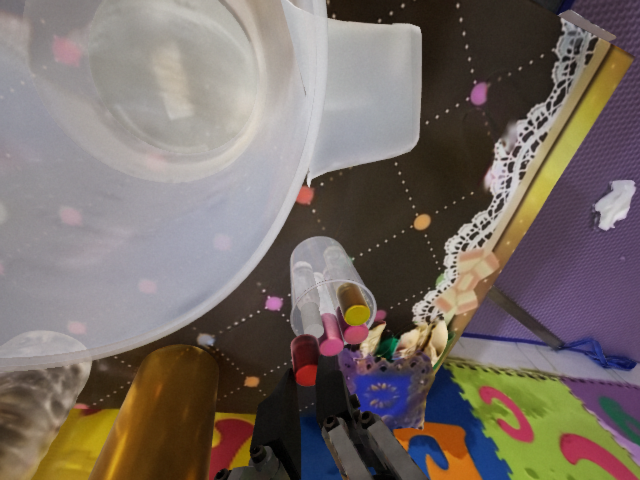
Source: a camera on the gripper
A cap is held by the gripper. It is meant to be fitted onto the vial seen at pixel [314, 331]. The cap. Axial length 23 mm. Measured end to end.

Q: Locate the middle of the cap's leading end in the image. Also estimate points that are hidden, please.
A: (304, 344)
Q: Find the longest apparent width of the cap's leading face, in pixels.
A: 28
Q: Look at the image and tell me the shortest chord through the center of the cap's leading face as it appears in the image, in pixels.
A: 20
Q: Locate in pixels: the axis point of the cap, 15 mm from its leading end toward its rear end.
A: (307, 364)
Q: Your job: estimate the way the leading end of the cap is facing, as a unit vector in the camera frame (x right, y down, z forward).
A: [-0.17, -0.46, 0.87]
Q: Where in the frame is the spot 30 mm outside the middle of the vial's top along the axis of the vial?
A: (322, 371)
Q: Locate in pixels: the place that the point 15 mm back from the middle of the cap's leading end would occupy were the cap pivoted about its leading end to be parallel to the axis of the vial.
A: (307, 364)
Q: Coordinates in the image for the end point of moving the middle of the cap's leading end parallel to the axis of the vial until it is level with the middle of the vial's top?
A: (303, 336)
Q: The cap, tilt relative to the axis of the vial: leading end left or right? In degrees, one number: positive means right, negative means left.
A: -1
